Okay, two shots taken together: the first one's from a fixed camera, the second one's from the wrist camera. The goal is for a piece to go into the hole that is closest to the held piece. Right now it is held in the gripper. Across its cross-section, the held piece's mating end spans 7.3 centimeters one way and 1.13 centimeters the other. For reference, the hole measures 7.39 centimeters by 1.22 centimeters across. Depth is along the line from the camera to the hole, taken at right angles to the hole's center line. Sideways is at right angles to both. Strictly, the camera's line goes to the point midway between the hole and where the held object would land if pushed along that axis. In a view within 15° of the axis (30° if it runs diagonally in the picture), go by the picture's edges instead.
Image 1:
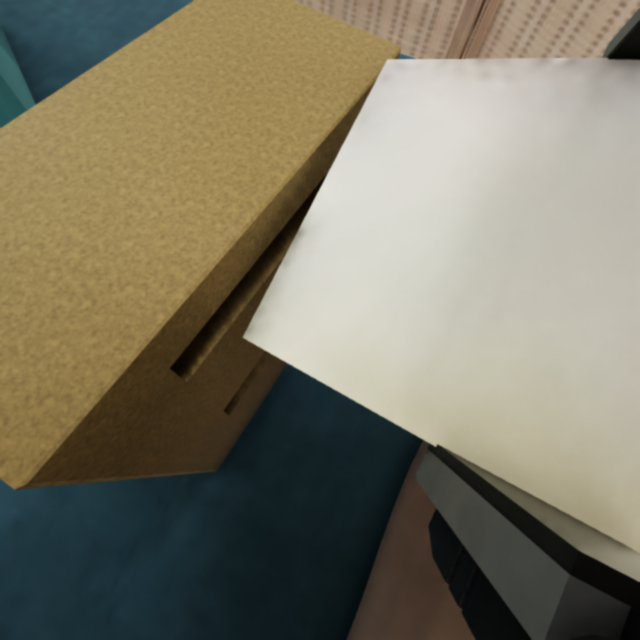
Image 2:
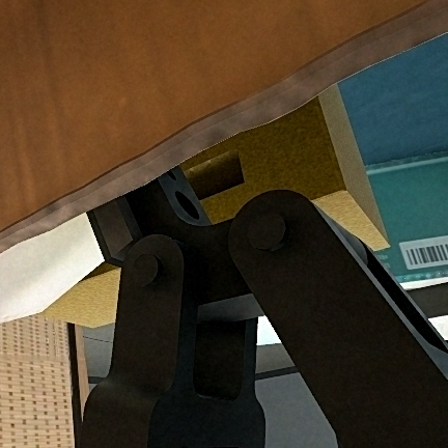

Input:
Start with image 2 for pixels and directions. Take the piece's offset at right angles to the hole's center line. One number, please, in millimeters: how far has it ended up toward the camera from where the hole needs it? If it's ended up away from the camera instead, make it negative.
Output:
-1 mm
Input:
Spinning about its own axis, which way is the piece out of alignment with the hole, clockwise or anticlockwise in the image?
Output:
It's out anticlockwise.
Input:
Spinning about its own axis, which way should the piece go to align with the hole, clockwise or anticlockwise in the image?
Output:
It should go clockwise.
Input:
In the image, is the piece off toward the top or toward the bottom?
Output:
Bottom
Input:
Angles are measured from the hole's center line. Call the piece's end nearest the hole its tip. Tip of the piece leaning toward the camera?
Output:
No
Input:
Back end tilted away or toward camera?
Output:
toward
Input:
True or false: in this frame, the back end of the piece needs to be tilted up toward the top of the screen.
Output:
True
